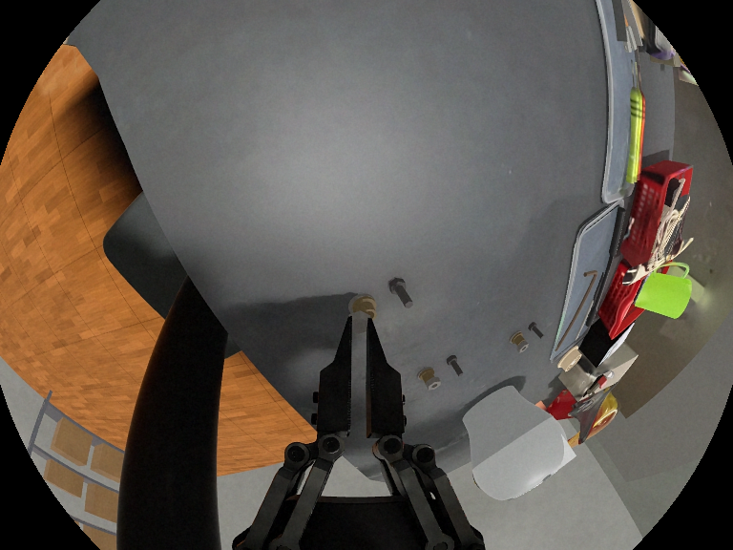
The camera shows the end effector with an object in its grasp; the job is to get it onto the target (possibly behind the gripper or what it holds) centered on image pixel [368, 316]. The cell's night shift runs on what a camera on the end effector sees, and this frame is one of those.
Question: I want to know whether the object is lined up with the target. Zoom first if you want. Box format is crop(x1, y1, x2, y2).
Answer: crop(310, 260, 410, 360)
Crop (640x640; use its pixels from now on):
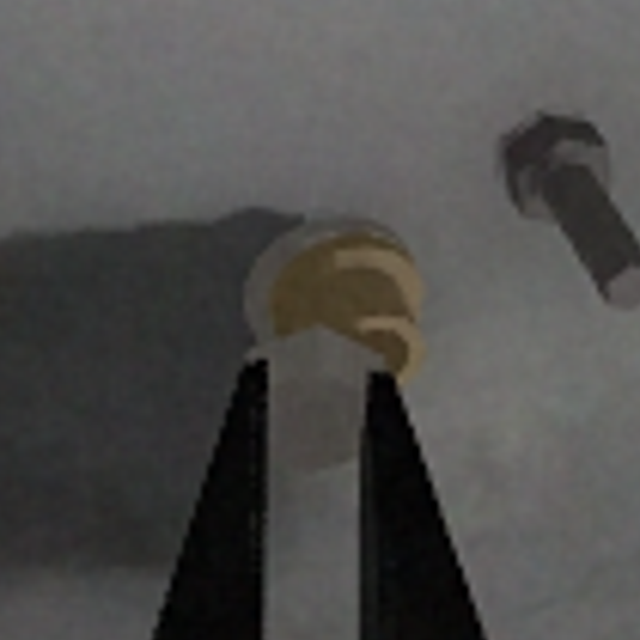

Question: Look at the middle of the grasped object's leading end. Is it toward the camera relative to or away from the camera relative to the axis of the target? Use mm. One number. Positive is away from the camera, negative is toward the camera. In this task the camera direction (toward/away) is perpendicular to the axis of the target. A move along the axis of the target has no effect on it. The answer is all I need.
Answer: -3.3

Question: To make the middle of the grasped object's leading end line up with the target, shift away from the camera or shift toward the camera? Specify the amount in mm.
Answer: Away, 3.3 mm

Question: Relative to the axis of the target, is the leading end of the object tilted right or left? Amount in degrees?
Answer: Right, 14.8°

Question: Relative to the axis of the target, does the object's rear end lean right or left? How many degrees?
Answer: Left, 14.8°
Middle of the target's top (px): (370, 360)
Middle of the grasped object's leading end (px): (313, 379)
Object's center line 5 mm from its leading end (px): (313, 424)
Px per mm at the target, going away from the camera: 8.3
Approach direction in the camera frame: [-0.27, -0.53, 0.80]
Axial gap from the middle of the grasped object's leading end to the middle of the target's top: 2.9 mm
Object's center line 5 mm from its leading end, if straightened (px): (328, 419)
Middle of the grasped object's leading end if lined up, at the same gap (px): (379, 382)
